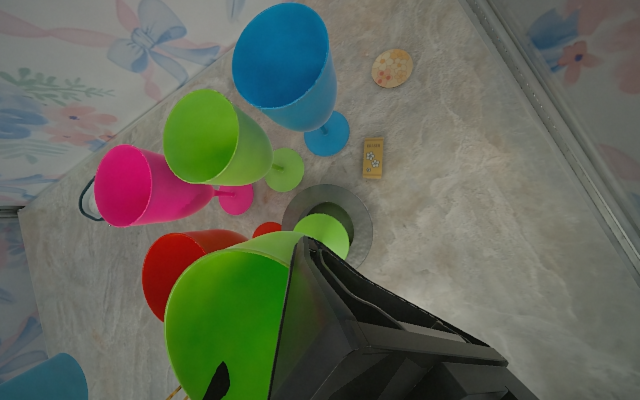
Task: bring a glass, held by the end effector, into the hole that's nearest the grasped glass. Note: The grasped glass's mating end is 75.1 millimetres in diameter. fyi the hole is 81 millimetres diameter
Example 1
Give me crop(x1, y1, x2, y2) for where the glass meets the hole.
crop(90, 120, 370, 400)
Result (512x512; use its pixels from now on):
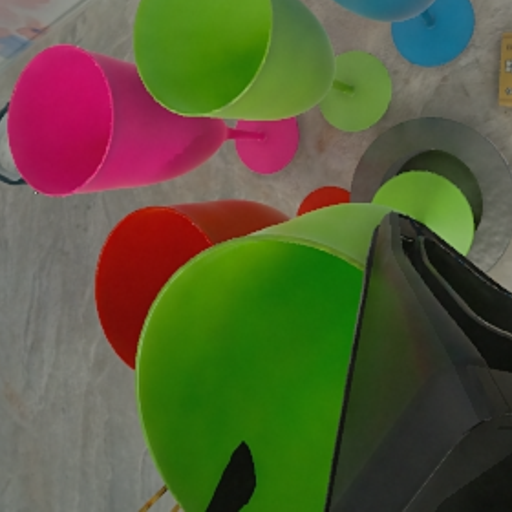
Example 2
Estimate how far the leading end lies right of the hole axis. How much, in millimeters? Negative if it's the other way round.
-1.4
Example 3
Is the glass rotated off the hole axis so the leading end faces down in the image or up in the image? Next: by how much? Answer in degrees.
4 deg up
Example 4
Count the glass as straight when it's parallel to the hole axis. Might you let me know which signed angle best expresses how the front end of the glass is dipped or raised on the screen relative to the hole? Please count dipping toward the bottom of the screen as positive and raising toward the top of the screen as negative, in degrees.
-4°
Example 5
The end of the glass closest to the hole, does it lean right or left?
It leans left.
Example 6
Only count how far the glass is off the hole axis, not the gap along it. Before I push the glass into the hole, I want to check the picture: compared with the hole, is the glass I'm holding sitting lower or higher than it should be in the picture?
lower
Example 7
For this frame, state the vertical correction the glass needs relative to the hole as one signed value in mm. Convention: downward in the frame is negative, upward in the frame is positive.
+12.5 mm
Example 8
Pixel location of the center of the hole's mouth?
(428, 203)
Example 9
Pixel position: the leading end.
(419, 224)
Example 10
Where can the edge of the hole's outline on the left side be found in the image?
(377, 201)
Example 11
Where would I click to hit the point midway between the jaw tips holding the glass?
(333, 332)
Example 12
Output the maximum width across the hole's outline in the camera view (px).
110
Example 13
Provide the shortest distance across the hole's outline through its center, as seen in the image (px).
104
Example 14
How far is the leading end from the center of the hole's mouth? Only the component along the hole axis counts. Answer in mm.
Hard to tell at this size: about 7 to 34 mm. A closer look would settle it.
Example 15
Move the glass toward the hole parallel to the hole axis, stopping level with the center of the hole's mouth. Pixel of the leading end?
(426, 219)
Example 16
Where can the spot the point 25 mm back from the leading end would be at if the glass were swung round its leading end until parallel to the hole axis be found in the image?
(409, 232)
